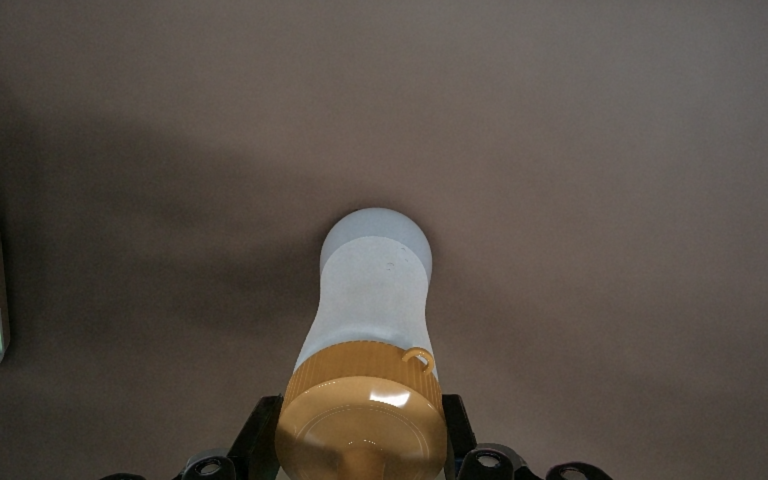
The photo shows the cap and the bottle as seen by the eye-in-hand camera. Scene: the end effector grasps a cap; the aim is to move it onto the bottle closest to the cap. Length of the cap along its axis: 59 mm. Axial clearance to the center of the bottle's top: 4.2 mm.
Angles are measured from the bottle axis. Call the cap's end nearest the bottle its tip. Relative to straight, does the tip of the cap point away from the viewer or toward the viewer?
toward
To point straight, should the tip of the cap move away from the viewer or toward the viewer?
away
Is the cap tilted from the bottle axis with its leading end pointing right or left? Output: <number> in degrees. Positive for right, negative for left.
-1
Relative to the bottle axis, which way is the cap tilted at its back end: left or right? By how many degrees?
right, 1°
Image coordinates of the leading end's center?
(364, 405)
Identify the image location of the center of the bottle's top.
(364, 398)
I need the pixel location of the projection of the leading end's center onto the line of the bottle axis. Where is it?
(363, 406)
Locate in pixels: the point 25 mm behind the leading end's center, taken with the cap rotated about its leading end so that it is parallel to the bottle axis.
(359, 463)
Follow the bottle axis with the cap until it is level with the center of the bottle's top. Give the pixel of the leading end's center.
(364, 397)
